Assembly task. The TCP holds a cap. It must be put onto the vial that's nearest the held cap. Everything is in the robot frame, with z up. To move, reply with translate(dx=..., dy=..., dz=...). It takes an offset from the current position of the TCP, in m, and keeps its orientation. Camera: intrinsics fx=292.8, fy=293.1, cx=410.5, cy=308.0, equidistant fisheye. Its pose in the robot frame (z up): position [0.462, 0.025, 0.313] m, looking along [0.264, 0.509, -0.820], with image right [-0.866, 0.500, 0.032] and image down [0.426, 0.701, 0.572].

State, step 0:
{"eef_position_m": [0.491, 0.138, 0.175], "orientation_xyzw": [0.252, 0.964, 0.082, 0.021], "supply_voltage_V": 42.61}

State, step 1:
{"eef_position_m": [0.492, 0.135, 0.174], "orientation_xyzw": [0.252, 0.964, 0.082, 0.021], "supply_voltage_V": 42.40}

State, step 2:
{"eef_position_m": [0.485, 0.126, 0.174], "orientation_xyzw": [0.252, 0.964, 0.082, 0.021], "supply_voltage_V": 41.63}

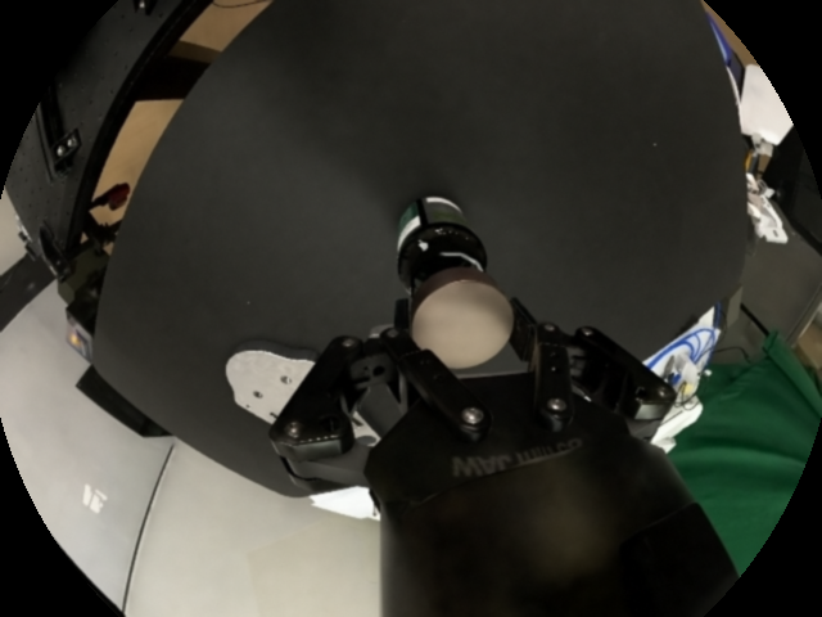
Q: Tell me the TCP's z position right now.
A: 0.174

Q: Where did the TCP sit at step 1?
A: [0.492, 0.135, 0.174]

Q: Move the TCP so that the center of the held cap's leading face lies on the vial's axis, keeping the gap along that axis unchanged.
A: translate(dx=0.001, dy=-0.004, dz=0.000)

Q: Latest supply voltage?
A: 41.63 V
